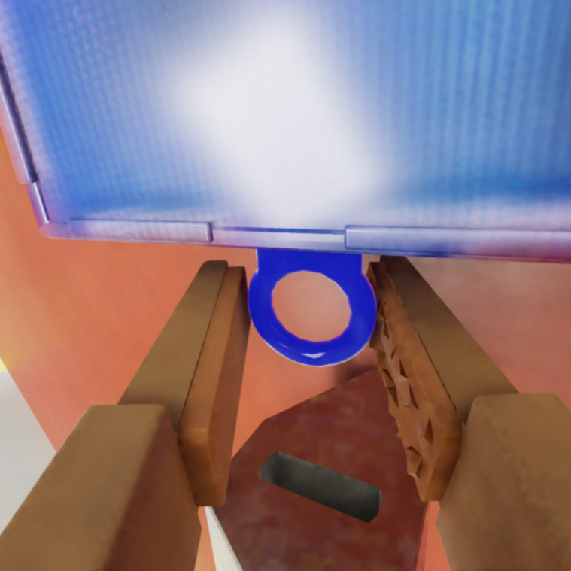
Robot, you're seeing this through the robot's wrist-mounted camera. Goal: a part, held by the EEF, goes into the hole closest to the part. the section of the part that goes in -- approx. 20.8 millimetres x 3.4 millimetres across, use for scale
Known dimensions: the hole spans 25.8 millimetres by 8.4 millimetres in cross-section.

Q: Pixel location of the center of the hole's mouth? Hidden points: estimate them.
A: [317, 482]
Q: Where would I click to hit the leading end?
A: [311, 363]
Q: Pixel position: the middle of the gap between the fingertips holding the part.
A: [304, 292]
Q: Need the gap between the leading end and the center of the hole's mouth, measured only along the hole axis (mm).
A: 31
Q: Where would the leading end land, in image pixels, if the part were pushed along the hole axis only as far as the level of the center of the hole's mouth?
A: [317, 501]
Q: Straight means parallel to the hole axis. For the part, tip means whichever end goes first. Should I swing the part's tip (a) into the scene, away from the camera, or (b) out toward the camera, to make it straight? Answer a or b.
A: b
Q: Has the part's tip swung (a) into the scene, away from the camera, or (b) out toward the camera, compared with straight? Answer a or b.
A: a
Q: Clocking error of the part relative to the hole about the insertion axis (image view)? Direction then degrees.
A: CCW 9 deg
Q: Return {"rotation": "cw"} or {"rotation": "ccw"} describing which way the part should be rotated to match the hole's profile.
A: {"rotation": "cw"}
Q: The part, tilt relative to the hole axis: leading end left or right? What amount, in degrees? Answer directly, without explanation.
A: 1° left
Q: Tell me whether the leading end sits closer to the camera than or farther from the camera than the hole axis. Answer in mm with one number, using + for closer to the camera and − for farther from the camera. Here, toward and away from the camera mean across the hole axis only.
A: 4
